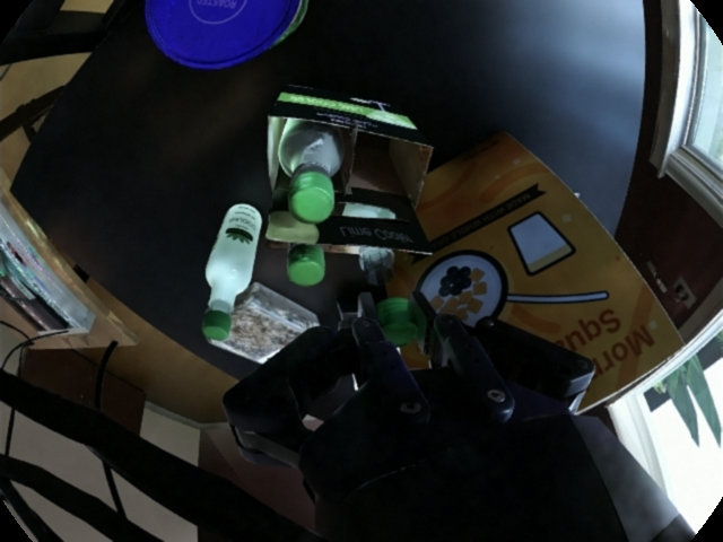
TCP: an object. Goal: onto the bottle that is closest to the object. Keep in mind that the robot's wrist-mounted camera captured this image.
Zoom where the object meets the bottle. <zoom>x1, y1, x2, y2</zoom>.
<zoom>320, 220, 480, 380</zoom>
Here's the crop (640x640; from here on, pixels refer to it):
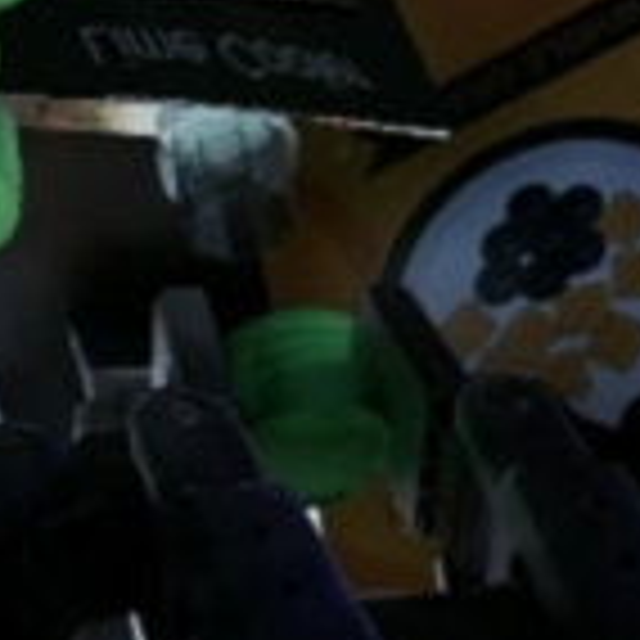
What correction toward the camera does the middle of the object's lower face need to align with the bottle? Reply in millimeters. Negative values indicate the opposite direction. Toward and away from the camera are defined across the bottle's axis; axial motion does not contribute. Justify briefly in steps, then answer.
Leading end at (290, 364), bottle at (242, 224)
Gap along the axis ≈ 37.9 mm
Pushed straight on, it lands at (248, 178)
Its miss has a component of 43.5 px toward the camera
Scale that way ≈ 3.98 px/mm
Offset = 43.5 / 3.98 = 10.9 mm
=> -10.9
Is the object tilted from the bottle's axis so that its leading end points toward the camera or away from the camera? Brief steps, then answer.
Leading end at (290, 364)
10 mm back along its center line: (301, 419)
If it were straight, that would be at (302, 422)
The difference has a component of 3.2 px toward the camera
At about 3.69 px/mm, that's 3.2 / 3.69 = 0.9 mm
Its tail end leans asin(0.9 / 10) = 5° that way, so its leading end points away from the camera
=> away
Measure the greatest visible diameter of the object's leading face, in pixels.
174 px
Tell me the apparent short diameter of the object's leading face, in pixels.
111 px
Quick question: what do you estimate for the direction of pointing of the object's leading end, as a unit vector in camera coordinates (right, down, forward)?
[-0.08, -0.67, 0.74]
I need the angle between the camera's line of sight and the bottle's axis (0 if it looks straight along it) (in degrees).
49°
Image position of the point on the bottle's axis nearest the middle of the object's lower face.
(281, 407)
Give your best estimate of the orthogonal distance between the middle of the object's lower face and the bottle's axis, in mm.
11.2 mm
